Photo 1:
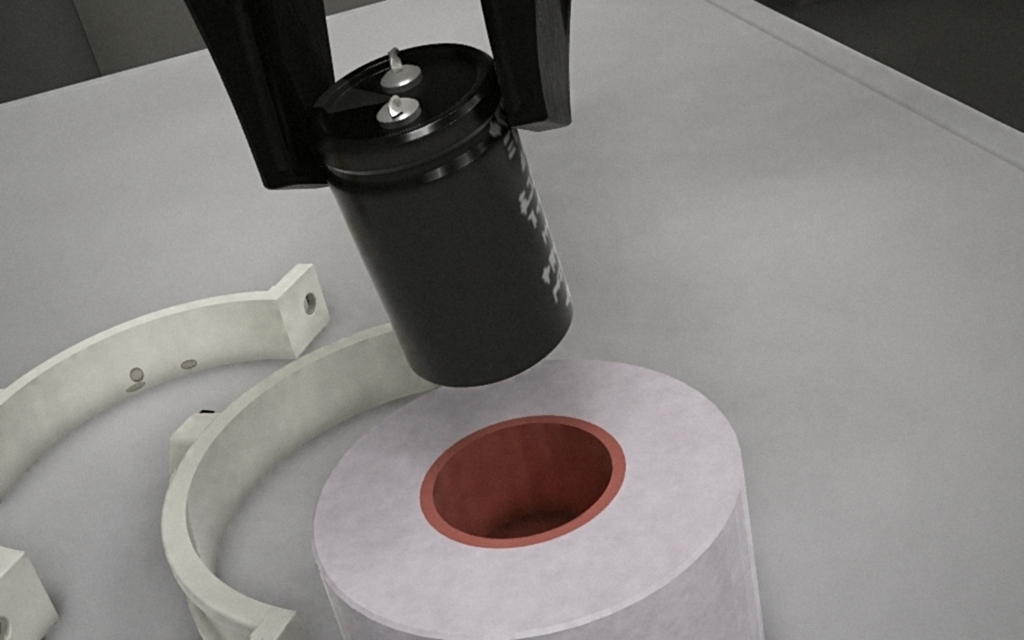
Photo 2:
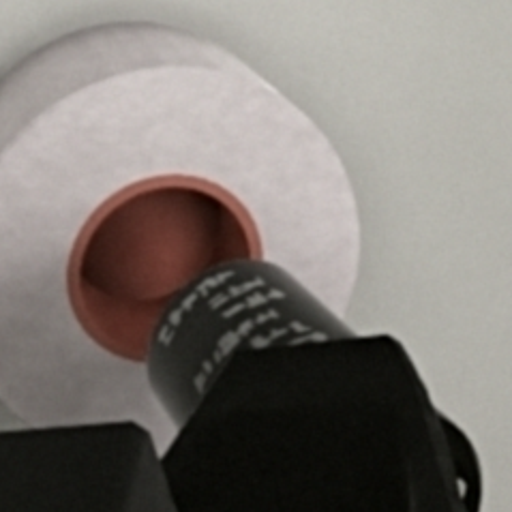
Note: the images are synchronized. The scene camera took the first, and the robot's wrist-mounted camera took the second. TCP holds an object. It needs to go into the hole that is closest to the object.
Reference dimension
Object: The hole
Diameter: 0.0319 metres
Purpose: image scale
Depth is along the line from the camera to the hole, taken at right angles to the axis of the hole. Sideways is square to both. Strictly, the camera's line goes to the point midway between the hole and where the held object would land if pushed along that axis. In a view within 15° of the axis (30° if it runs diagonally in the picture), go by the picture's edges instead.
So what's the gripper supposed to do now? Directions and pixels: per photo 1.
Tilt the object's back end 6° right and 7° farther from the camera, pivoting on its leading end. Move the object 3.7 mm farther from the camera. Then guide it straight in.
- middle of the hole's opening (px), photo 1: (521, 477)
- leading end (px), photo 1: (490, 332)
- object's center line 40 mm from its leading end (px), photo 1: (408, 116)
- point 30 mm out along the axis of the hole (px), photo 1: (486, 331)
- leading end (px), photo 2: (229, 341)
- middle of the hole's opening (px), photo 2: (166, 270)
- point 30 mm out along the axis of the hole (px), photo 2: (207, 352)
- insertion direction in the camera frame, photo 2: [-0.25, -0.18, 0.95]
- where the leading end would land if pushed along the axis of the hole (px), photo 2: (182, 256)
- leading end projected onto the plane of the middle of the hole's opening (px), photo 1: (527, 489)
